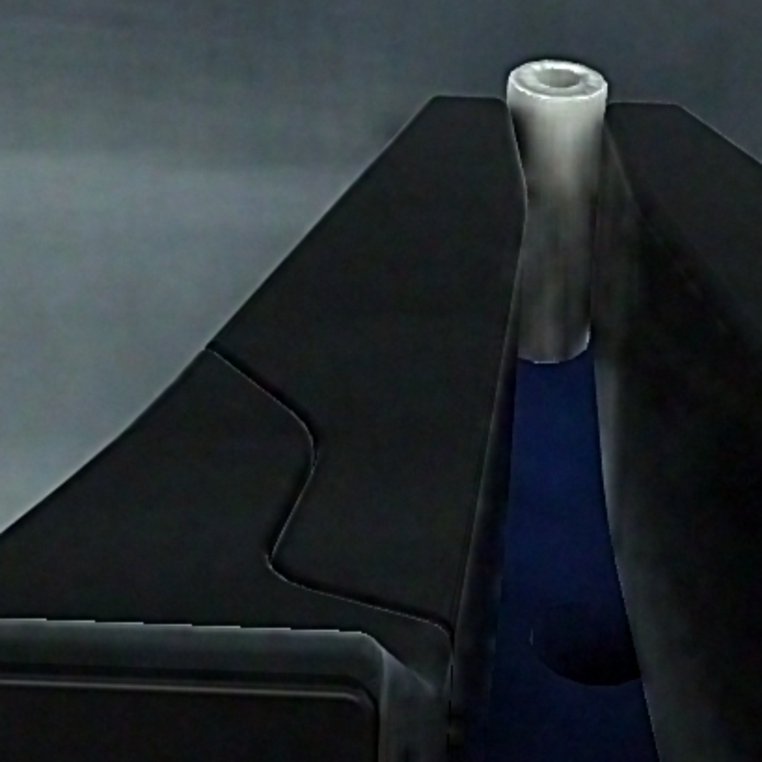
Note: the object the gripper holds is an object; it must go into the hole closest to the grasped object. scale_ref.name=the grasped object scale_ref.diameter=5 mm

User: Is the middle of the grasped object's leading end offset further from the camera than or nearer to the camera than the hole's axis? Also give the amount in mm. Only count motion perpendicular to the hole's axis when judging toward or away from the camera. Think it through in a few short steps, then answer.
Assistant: Leading end at (541, 339), hole at (593, 642)
Gap along the axis ≈ 16.6 mm
Pushed straight in, it lands at (525, 605)
Its miss has a component of 28.8 px further from the camera
Scale that way ≈ 11.94 px/mm
Offset = 28.8 / 11.94 = 2.4 mm
Answer: 2.4 mm further

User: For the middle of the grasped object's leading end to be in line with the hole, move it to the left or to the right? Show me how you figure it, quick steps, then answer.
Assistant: Leading end at (541, 339), hole at (593, 642)
Gap along the axis ≈ 16.6 mm
Pushed straight in, it lands at (525, 605)
Its miss has a component of 70.1 px to the left
Scale that way ≈ 18.62 px/mm
Offset = 70.1 / 18.62 = 3.8 mm
Answer: Right

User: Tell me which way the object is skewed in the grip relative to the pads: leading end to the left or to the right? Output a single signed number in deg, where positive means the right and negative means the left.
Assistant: 0

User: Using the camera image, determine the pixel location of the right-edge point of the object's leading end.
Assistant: (589, 344)

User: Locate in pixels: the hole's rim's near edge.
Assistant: (591, 685)

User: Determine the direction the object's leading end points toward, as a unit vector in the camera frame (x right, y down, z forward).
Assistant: [-0.02, 0.95, 0.31]

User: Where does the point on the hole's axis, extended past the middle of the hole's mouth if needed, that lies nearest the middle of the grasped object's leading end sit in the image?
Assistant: (612, 370)
